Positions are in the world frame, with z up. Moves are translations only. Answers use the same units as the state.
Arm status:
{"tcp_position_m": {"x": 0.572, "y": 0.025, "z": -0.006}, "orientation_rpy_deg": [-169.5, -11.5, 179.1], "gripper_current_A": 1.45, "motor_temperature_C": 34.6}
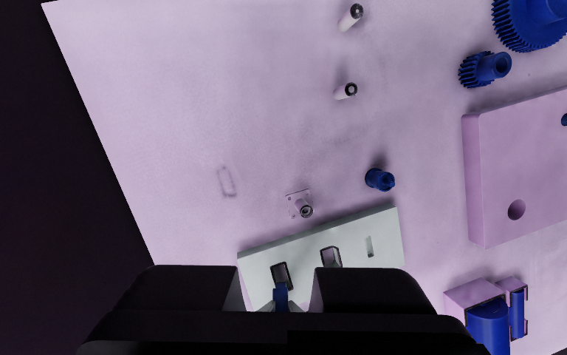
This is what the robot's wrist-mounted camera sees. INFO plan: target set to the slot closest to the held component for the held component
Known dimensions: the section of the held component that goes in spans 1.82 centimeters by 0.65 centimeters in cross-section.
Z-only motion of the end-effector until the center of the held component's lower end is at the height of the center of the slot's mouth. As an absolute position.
{"x": 0.572, "y": 0.025, "z": -0.011}

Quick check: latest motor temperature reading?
34.6 C

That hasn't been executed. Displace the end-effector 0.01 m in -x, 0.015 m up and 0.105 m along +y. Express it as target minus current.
{"x": -0.010, "y": 0.105, "z": 0.015}
